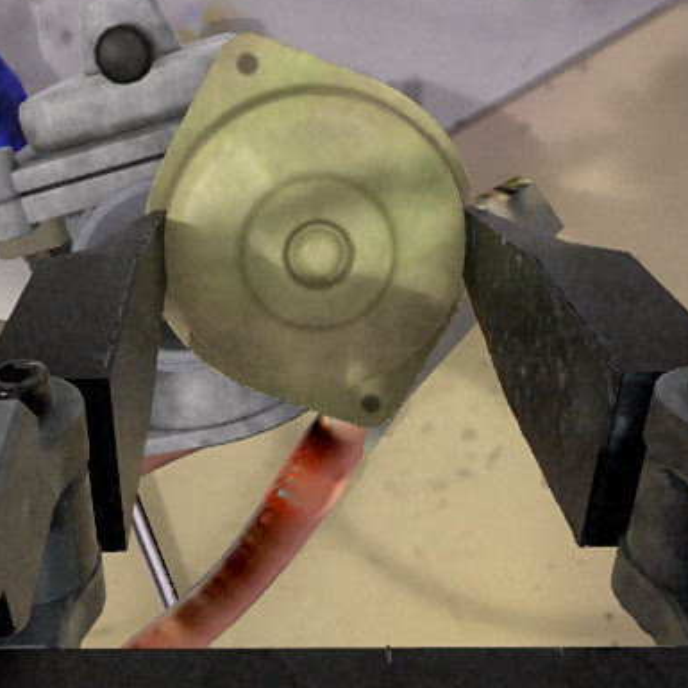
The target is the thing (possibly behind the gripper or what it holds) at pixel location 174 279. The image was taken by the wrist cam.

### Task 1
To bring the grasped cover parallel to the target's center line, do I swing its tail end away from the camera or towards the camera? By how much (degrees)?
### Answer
6° away
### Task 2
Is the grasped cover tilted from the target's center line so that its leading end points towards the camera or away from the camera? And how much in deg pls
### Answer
6° away
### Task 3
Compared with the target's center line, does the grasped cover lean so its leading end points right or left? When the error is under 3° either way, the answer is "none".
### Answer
none
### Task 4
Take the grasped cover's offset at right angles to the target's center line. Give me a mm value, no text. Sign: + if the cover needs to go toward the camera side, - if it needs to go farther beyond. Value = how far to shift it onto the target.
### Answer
-7
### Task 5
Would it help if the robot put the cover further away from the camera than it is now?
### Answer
Yes
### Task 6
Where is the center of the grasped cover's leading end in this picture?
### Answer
(311, 240)
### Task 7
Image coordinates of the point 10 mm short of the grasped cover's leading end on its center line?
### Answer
(317, 252)
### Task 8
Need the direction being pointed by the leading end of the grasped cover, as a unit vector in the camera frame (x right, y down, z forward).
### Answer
[-0.02, -0.22, 0.98]
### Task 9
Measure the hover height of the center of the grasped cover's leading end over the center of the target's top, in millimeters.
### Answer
6
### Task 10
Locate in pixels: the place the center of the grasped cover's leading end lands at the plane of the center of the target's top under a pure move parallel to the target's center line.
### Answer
(307, 230)
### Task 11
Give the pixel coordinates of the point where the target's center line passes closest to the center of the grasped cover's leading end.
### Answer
(172, 291)
